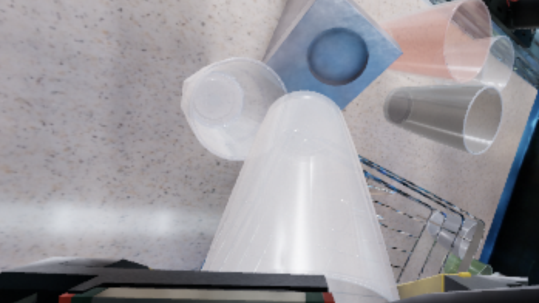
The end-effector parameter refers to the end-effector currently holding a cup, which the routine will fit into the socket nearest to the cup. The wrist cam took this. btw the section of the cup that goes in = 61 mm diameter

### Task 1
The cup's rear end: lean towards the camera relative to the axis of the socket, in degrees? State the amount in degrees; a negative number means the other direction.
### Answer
3.1
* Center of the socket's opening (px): (337, 58)
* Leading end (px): (305, 124)
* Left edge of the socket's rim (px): (306, 60)
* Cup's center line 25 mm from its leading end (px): (304, 145)
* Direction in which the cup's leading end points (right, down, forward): [-0.02, -0.62, 0.78]
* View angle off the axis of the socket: 25.9 degrees
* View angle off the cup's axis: 34.5 degrees

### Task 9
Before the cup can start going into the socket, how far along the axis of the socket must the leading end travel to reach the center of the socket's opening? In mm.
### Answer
Unclear from this far: about 83 to 116 mm. A closer look would help.
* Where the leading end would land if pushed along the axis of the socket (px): (307, 59)
